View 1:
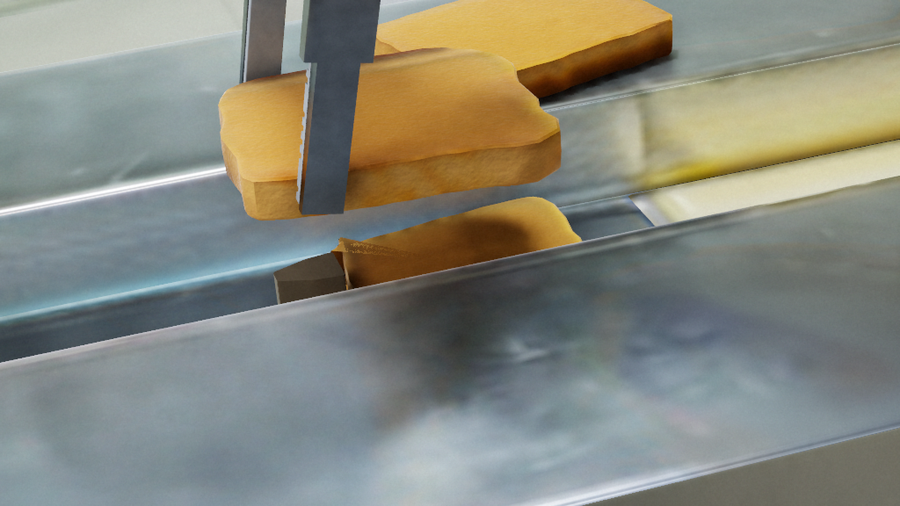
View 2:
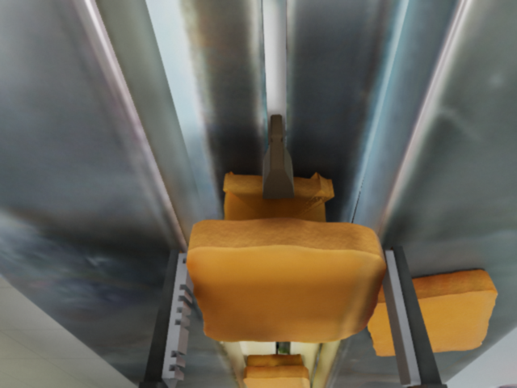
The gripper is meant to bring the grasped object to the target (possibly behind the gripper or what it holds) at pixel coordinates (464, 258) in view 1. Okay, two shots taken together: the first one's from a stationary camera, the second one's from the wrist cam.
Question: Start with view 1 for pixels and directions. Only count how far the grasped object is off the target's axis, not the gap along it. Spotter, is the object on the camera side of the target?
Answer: Yes
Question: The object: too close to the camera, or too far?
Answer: Too close
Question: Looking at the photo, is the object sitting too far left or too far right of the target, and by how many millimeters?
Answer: Too far left, 22.2 mm
